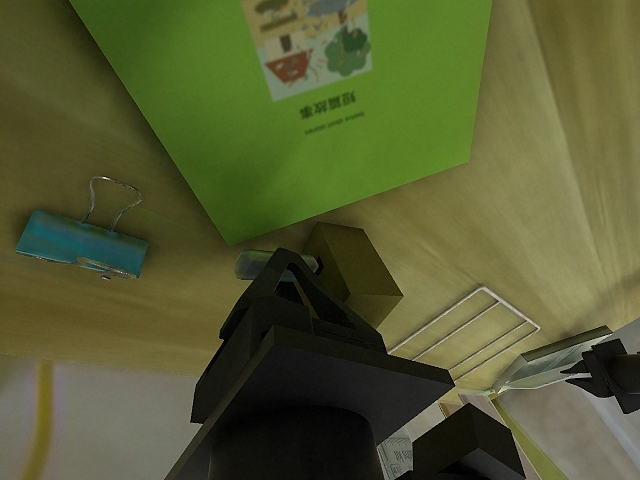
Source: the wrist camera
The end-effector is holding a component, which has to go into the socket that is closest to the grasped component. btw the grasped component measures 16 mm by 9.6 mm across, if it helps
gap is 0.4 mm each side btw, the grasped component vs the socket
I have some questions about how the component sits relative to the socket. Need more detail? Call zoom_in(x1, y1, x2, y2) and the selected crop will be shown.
zoom_in(240, 220, 360, 340)
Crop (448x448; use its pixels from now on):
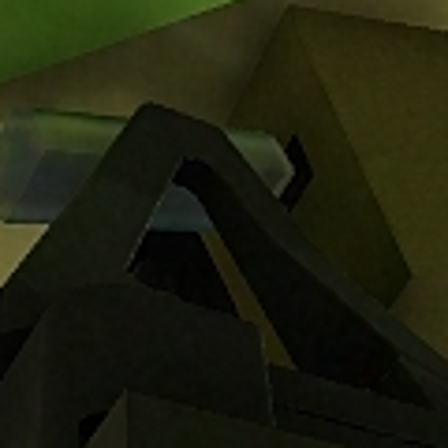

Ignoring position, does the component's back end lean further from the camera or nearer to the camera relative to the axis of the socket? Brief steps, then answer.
If it were straight, the component would be seen about 62° from end-on
It's seen about 51° from end-on
Its back end leans 62 - 51 = 11° nearer to the camera, so its leading end points further from the camera
Answer: Nearer

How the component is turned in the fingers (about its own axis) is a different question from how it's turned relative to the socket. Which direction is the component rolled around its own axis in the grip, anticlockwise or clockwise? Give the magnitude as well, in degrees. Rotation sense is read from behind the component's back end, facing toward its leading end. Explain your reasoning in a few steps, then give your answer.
Across its leading end, its midline runs from [246, 214] to [287, 153]
Square in the fingers, that would run from [245, 213] to [288, 153]
So it's rolled about 1° anticlockwise
Answer: 1 deg anticlockwise

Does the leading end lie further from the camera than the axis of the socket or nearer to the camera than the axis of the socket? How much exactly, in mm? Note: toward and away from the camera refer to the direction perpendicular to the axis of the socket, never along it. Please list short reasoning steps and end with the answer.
Leading end at [266, 184], socket at [284, 186]
Gap along the axis ≈ 2.8 mm
Pushed straight in, it lands at [280, 185]
Its miss has a component of 4.2 px further from the camera
Scale that way ≈ 2.8 px/mm
Offset = 4.2 / 2.8 = 1.5 mm
Answer: 1.5 mm further

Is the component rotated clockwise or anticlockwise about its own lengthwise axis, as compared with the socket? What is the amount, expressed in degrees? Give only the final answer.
1 deg anticlockwise
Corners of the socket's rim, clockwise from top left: [295, 130], [314, 174], [274, 241], [257, 197]
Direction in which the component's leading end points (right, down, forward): [0.76, 0.12, 0.64]
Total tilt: 10 deg
